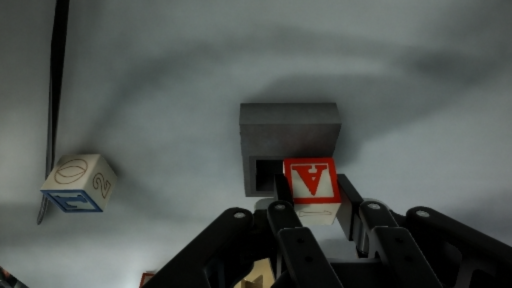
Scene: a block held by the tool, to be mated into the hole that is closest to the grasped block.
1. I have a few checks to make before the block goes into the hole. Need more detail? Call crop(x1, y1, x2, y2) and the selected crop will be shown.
crop(220, 68, 440, 288)
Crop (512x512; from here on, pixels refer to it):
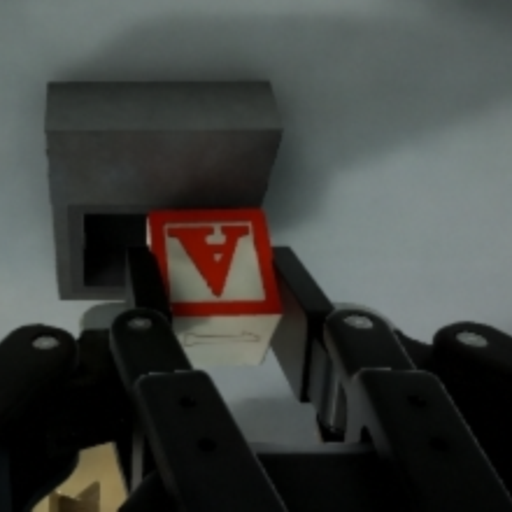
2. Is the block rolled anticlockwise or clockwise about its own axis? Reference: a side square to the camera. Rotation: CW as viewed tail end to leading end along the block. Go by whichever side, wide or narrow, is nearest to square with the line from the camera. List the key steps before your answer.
Across its leading end, its midline runs from (146, 241) to (254, 238)
Square to the camera, that would run from (146, 246) to (255, 233)
So it's rolled about 9° clockwise
So: Clockwise
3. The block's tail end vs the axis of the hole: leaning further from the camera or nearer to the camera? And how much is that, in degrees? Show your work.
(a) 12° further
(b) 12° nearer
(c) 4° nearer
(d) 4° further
If it were straight, the block would be seen about 54° from end-on
It's seen about 58° from end-on
Its tail end leans 58 - 54 = 4° further from the camera, so its leading end points nearer to the camera
So: d
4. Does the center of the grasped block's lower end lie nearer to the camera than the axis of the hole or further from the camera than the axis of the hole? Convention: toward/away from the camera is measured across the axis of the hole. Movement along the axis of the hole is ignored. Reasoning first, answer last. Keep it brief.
Leading end at (200, 240), hole at (144, 253)
Gap along the axis ≈ 1.6 mm
Pushed straight in, it lands at (199, 235)
Its miss has a component of 12.6 px nearer to the camera
Scale that way ≈ 2.11 px/mm
Offset = 12.6 / 2.11 = 6.0 mm
So: Nearer
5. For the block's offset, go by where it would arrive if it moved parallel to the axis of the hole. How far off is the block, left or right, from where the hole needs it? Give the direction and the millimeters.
15.8 mm right
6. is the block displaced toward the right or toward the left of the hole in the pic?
toward the right
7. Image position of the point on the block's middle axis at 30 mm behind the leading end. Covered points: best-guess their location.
(213, 342)
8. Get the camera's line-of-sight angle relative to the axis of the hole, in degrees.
54°
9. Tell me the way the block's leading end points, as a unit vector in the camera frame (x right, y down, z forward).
[0.00, -0.79, 0.62]
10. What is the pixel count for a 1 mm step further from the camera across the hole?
2.1
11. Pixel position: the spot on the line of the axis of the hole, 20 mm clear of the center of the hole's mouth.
(148, 313)
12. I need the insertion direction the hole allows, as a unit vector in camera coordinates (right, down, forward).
[0.01, -0.74, 0.68]
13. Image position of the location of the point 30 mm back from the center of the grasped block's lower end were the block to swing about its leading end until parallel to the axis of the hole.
(214, 337)
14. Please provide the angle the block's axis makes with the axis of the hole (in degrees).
5°
